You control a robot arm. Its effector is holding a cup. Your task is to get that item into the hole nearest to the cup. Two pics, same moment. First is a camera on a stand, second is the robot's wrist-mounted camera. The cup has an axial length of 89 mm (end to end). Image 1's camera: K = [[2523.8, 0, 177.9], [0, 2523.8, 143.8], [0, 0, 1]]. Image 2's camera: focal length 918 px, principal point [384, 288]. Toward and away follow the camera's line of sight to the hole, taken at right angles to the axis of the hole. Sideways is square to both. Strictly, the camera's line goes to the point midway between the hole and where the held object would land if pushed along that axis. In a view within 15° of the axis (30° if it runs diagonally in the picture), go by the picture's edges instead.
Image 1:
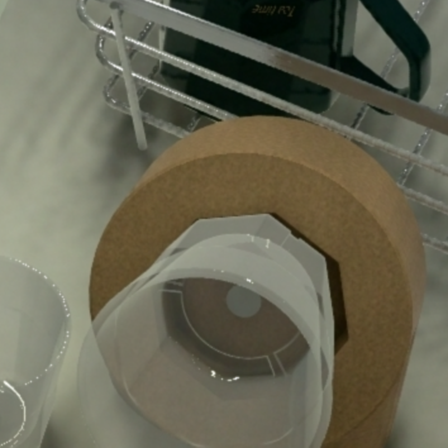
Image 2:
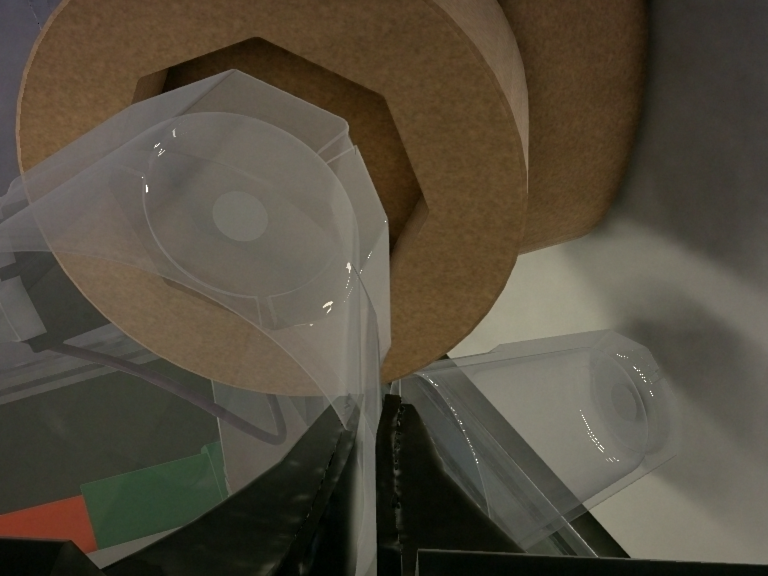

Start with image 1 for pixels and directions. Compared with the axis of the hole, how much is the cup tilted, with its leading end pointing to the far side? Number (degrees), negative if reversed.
-0.9

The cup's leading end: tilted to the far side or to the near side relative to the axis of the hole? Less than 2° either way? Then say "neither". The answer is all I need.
neither

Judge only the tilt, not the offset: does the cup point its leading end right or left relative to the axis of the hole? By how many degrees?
Left, 1.3°

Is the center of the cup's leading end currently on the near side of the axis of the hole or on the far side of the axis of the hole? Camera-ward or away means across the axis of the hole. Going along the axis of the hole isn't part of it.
Near side

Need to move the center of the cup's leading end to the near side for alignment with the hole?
No
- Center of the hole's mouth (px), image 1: [248, 307]
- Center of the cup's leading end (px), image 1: [245, 297]
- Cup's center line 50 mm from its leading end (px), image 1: [222, 348]
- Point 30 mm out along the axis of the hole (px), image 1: [234, 336]
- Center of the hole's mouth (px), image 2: [265, 198]
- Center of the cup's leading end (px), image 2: [244, 208]
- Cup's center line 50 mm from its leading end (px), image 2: [178, 334]
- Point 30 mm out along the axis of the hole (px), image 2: [230, 267]
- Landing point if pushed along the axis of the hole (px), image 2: [246, 204]
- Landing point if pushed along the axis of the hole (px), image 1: [246, 294]

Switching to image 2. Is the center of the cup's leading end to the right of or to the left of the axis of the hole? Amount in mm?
Left, 3.2 mm

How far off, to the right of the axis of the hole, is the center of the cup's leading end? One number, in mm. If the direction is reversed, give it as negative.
-3.2
